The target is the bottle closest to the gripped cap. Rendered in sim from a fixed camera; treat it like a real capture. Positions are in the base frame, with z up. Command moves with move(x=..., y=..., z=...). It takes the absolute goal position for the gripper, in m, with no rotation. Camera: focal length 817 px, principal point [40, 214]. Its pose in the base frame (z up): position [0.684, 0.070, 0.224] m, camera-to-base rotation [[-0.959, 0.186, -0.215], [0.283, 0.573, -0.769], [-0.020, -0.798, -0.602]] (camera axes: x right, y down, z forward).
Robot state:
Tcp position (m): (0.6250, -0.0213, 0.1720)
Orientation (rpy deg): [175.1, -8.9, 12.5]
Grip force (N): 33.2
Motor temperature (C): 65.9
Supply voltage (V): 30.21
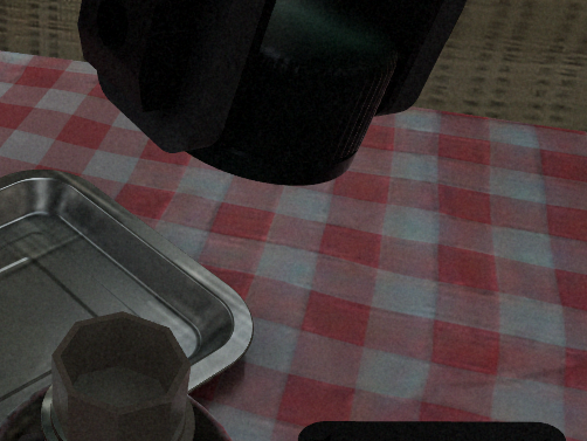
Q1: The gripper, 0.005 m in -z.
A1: move(x=0.6250, y=-0.0213, z=0.1670)
